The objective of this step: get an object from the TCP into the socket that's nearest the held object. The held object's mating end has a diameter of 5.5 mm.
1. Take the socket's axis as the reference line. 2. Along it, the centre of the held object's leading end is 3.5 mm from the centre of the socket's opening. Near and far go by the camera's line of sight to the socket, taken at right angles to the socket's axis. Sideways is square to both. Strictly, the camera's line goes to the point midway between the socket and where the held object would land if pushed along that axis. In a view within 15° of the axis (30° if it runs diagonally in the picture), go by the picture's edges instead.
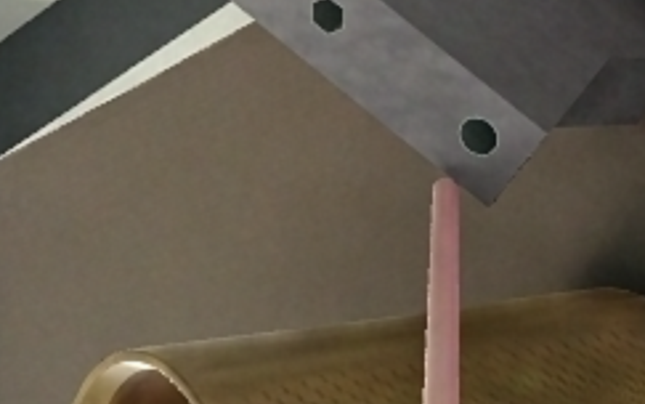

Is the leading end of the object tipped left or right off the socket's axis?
Left
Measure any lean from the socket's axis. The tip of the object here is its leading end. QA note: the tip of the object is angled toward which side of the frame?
Left
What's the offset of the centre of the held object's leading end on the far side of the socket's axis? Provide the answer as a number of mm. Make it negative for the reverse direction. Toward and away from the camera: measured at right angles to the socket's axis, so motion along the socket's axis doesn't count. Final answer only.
12.6
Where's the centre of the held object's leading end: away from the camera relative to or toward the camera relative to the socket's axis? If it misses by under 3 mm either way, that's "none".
Away
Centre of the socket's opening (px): [478, 136]
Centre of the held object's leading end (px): [445, 185]
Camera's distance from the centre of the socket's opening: 31.9 cm
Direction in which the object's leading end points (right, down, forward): [-0.06, -0.46, 0.89]
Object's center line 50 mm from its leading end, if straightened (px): [340, 304]
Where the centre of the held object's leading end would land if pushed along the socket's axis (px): [451, 178]
